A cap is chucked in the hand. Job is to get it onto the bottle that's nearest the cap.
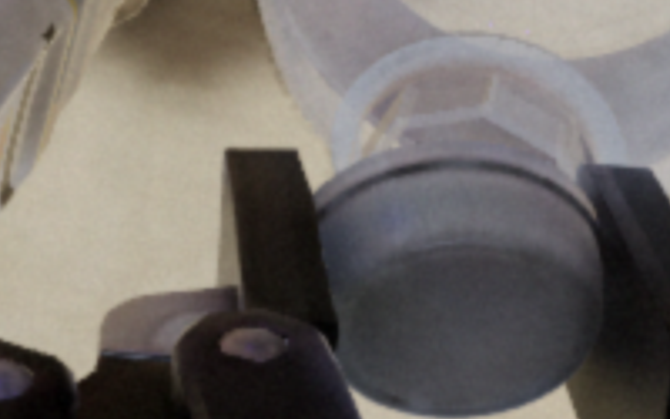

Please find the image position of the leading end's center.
(441, 248)

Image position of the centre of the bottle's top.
(468, 206)

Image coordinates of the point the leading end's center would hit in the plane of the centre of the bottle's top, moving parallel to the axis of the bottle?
(456, 188)

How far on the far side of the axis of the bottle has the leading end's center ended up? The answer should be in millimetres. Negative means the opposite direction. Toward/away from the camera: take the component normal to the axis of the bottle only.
-1.8

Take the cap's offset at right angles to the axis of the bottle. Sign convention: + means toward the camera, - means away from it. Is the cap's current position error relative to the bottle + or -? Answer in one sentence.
The error is +.

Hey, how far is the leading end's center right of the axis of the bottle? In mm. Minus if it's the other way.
-1.5

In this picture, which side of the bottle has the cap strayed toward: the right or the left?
It has strayed toward the left.

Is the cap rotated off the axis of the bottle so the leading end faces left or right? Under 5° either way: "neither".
Left

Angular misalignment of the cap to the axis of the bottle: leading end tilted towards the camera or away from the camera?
Towards
